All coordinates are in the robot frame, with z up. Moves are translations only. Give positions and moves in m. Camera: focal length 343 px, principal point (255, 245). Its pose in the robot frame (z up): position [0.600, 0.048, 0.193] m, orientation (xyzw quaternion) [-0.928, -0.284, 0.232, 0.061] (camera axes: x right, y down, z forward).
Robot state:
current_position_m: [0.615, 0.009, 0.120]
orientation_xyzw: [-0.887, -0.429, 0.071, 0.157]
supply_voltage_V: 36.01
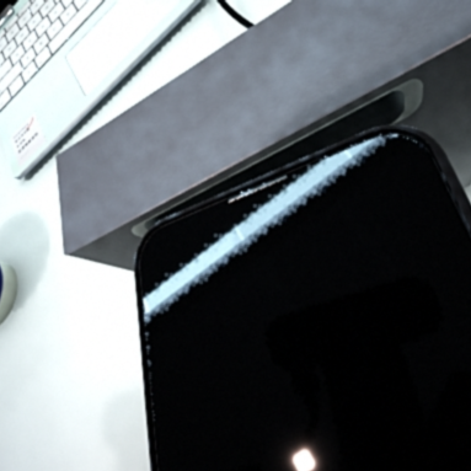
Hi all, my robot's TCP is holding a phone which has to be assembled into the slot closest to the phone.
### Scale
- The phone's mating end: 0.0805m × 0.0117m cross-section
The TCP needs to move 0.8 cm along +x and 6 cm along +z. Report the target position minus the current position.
[0.008, 0.000, 0.060]
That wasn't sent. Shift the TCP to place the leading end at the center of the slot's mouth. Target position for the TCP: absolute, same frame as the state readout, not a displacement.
[0.608, 0.013, 0.111]
